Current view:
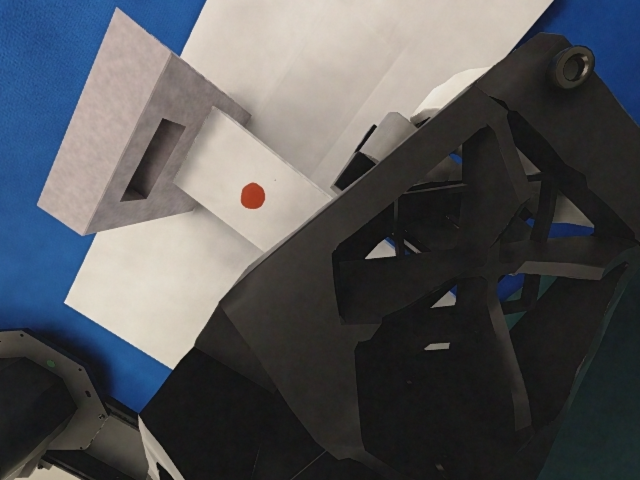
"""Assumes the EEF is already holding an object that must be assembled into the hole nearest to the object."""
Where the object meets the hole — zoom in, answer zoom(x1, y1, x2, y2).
zoom(10, 0, 320, 310)
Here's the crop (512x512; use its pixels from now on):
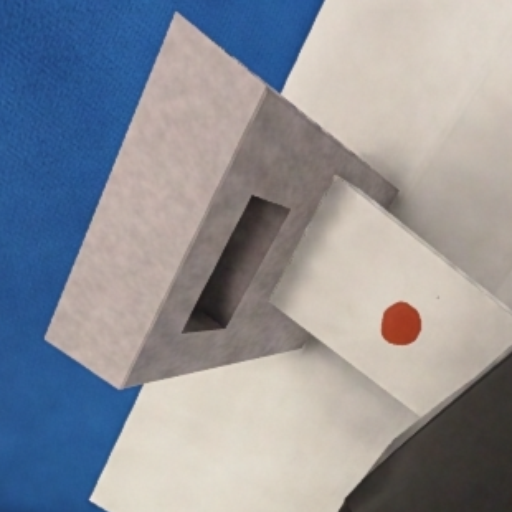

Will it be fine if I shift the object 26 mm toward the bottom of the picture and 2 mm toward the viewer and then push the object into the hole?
No. Tilt the object's tail end 4° away from the viewer, pivoting on its leading end. Then make that move, and push it straight in.

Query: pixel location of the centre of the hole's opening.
(237, 270)

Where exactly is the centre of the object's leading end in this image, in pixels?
(313, 244)

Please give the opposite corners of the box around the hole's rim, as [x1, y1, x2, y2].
[180, 194, 291, 333]

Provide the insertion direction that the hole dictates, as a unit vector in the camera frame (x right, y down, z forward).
[-0.78, -0.61, -0.12]

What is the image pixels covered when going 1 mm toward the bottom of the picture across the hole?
2.7

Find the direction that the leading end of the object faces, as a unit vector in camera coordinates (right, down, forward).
[-0.79, -0.61, -0.06]

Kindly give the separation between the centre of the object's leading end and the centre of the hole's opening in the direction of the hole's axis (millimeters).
13 mm

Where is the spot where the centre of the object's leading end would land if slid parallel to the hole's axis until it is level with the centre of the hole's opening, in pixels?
(284, 221)
